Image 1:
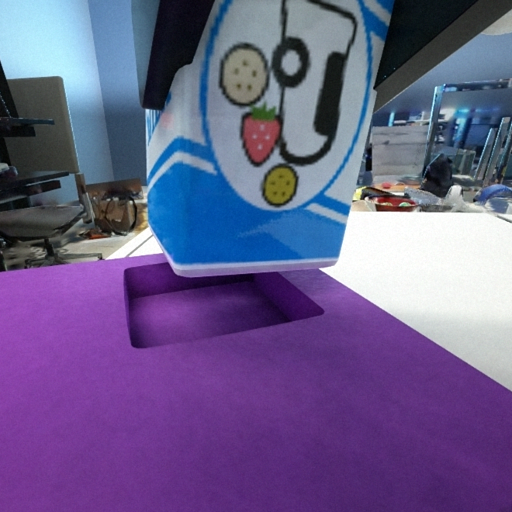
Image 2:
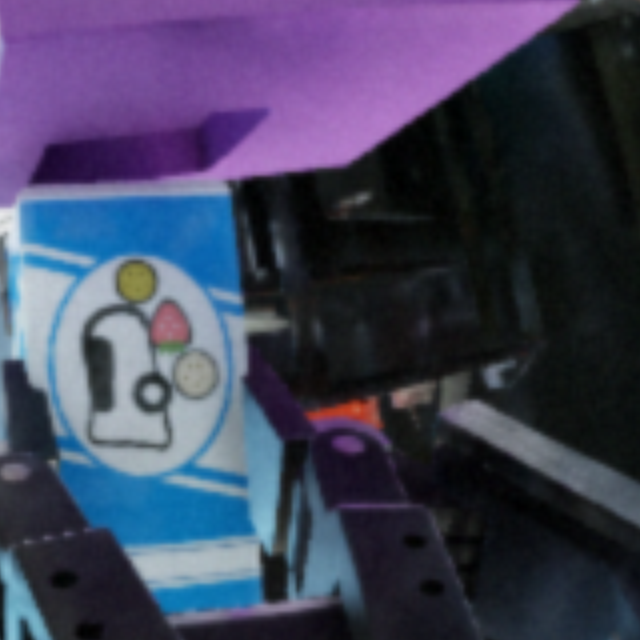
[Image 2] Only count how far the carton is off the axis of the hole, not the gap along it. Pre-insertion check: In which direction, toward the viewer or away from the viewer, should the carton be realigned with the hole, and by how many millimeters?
Toward the viewer, 2 mm
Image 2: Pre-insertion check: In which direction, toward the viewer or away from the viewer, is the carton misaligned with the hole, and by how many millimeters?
Away from the viewer, 2 mm
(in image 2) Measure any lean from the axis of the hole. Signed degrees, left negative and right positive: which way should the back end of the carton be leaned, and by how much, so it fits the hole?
+5°
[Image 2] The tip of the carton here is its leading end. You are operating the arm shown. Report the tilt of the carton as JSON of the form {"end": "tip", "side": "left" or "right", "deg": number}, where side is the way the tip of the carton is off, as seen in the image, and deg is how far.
{"end": "tip", "side": "right", "deg": 5}
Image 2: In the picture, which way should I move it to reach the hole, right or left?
right
